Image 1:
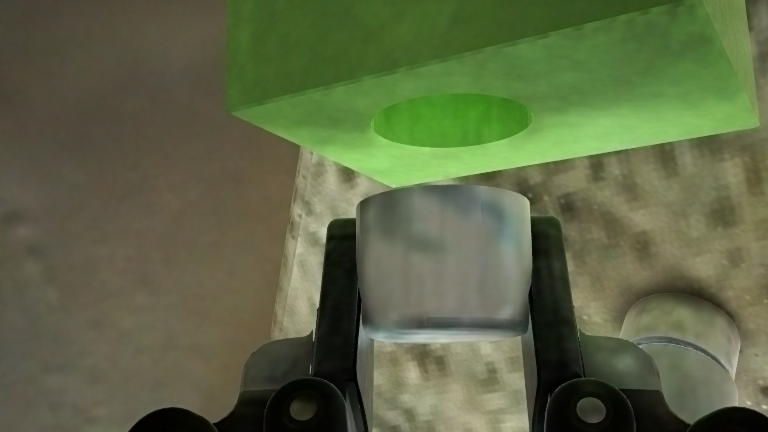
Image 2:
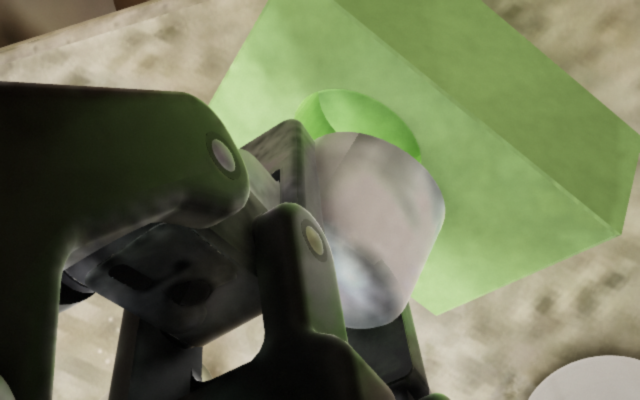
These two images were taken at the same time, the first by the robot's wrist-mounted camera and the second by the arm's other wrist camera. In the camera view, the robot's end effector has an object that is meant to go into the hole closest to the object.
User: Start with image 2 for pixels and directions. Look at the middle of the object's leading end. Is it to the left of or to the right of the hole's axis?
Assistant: Right
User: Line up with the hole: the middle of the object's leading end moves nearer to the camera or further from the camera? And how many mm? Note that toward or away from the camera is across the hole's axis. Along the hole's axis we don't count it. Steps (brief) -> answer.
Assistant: Image 2: leading end at (369,193), hole at (355,145)
Image 1: leading end at (442,207), hole at (451,123)
Let g be the gap along the axis, d the offset away from image 2's camera, and s the offset to the right in image 2
s ≈ 7.8 mm
In image 2 it looks 6.4 mm out along the axis: 0.75 g + 0.66 d - 0.02 s = 6.4
In image 1 it looks -2.2 mm across the axis (right is positive): 0.58 d + 0.81 s = -2.2
Solving: g = 21.7 mm, d = -14.7 mm
Final answer: 14.7 mm further
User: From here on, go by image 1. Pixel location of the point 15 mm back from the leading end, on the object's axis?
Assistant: (444,291)
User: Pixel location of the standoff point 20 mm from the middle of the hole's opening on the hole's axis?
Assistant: (455,219)
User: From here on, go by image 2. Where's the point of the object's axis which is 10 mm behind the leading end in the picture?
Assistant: (349,229)
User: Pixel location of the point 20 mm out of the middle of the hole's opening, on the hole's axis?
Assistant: (318,205)
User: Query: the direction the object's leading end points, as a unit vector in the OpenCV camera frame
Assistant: [0.43, -0.69, 0.59]
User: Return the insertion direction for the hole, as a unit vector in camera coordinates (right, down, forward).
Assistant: [0.43, -0.69, 0.58]
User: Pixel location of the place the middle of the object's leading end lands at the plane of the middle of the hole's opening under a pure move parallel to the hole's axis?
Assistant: (408,124)
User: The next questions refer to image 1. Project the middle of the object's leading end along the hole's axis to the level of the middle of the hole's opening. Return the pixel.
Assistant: (438,93)
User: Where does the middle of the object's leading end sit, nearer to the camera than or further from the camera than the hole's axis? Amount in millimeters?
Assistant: 16.5 mm nearer
